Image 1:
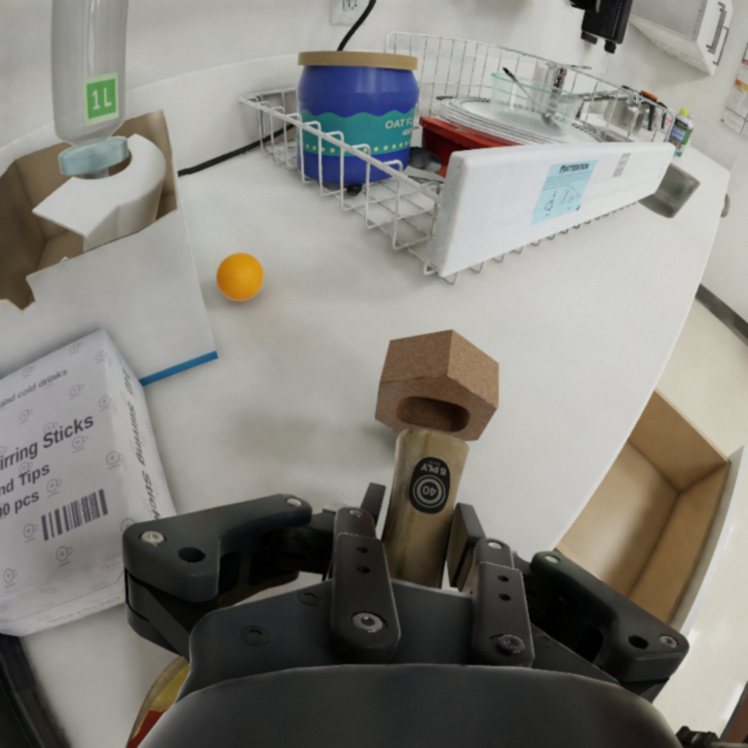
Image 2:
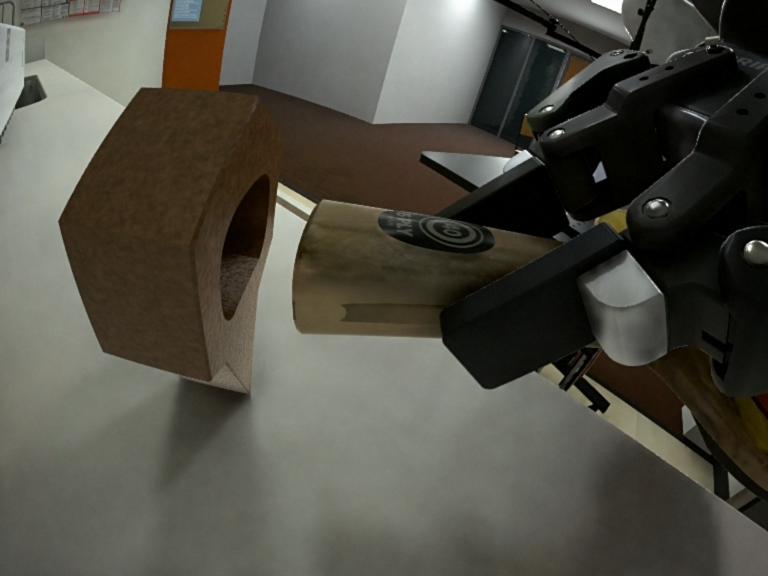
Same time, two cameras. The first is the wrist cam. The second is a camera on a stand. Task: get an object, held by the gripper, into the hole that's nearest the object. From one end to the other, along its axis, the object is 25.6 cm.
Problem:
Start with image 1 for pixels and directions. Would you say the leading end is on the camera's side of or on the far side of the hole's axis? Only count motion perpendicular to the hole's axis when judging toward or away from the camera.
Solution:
far side
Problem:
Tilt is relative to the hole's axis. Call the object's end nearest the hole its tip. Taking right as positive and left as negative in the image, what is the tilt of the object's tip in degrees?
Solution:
2°
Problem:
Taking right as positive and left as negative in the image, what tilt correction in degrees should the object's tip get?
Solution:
-2°
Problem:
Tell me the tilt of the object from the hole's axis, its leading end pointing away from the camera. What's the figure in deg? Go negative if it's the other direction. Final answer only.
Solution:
8
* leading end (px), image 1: [433, 444]
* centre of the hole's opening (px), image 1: [432, 414]
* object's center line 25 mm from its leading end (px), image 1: [423, 490]
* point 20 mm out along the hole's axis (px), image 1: [427, 451]
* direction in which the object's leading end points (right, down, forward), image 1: [0.25, -0.67, 0.69]
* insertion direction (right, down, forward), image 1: [0.21, -0.77, 0.60]
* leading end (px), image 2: [306, 260]
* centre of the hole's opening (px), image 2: [248, 240]
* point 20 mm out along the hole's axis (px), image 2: [335, 256]
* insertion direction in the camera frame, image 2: [-0.97, -0.19, -0.16]
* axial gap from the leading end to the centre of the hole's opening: 14 mm
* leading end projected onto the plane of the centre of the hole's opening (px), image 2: [251, 249]
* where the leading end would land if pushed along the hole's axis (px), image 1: [436, 420]
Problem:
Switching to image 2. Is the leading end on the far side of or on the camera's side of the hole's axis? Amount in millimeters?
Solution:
5 mm to the far side
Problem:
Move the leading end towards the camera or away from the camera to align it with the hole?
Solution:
towards
